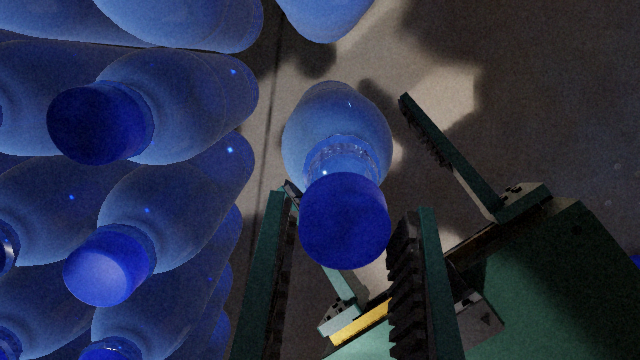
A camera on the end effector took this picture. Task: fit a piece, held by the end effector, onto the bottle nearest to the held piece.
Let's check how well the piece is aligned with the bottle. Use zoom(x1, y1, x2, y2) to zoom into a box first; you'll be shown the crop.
zoom(240, 110, 410, 280)
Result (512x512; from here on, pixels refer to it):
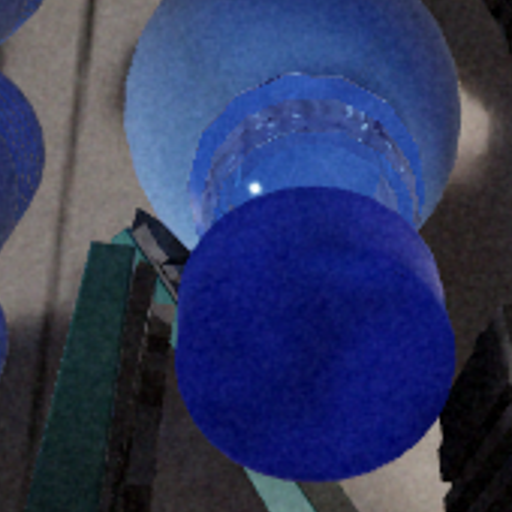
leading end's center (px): (309,306)
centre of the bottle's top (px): (313,229)
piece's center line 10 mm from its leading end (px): (314,355)
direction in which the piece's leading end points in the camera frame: [0.01, -0.42, 0.91]
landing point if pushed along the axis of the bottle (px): (304,270)
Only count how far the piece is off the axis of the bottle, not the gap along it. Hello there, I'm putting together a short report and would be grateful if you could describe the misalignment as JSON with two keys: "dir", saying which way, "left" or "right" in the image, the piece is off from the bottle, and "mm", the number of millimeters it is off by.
{"dir": "left", "mm": 1.9}
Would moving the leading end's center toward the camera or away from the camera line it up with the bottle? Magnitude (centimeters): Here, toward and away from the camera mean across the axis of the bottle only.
toward, 0.51 cm
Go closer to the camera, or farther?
Closer.
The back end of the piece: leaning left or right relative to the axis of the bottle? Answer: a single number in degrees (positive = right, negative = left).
-2
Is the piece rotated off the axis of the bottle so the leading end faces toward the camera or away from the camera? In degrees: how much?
toward, 7 degrees
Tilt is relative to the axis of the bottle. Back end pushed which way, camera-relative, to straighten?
Toward the camera.
